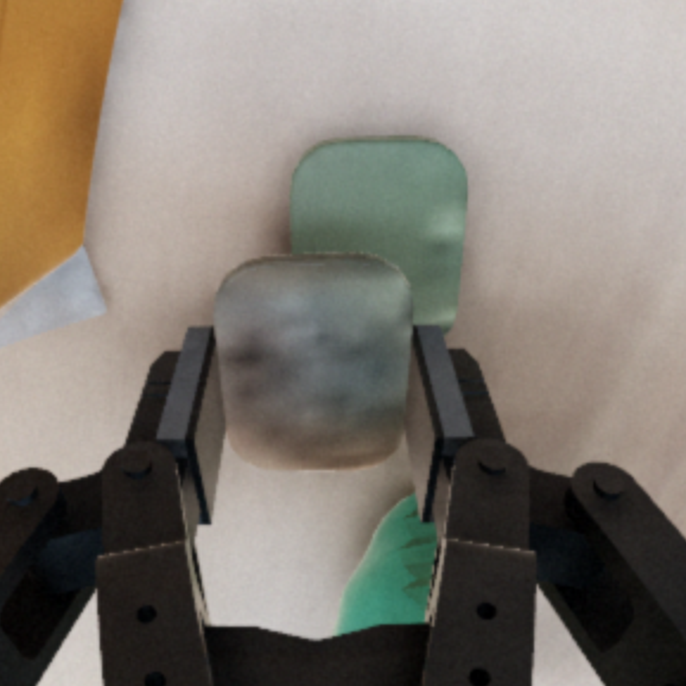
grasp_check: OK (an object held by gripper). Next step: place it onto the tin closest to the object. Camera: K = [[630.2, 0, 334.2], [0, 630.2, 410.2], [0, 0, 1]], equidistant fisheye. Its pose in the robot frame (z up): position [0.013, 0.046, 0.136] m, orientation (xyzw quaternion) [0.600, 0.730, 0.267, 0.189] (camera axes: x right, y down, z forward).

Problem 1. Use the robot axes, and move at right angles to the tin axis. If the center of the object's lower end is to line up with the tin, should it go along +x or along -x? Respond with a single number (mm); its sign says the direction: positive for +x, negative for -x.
-19
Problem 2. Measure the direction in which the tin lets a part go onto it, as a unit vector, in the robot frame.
[0.00, 0.00, -1.00]
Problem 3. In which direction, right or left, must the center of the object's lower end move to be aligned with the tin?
right
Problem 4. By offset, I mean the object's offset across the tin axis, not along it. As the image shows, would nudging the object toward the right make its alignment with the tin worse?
No
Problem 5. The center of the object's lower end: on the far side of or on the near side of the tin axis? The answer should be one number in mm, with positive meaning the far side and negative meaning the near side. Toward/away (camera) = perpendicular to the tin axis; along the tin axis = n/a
14
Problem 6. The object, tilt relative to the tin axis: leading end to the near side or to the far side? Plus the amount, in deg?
0 deg
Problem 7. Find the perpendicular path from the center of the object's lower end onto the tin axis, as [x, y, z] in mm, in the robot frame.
[-19.3, 11.6, 0.0]
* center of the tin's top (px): [379, 254]
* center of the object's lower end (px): [313, 368]
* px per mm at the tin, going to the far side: 4.0
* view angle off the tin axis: 25 deg
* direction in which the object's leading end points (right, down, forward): [-0.03, -0.61, 0.79]
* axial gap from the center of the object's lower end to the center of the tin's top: 21 mm
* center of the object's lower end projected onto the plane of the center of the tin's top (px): [312, 319]
